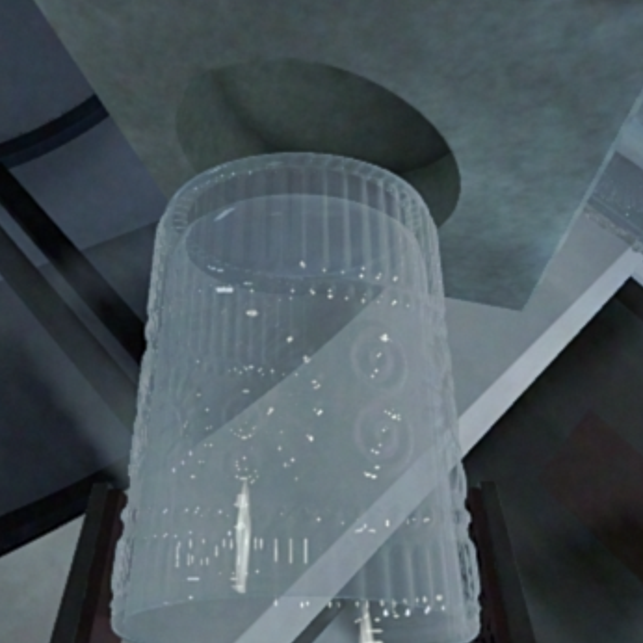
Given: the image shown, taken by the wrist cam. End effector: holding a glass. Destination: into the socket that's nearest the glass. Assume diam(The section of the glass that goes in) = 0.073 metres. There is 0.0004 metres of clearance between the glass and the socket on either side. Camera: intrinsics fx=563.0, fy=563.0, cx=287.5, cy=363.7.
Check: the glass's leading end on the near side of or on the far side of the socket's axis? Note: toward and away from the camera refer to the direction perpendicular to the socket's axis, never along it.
Far side
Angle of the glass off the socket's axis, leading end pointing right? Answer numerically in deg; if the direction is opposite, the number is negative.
-15.6
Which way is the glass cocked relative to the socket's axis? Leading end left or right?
Left
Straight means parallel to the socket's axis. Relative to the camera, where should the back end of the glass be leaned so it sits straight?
Away from the camera
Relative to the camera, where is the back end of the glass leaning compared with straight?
Toward the camera
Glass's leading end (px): [296, 228]
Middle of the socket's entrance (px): [313, 173]
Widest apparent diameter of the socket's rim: 295 px
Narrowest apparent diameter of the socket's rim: 172 px
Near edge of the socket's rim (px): [346, 70]
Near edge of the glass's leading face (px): [319, 148]
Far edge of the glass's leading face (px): [281, 279]
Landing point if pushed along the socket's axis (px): [308, 188]
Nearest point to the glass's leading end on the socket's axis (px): [300, 214]
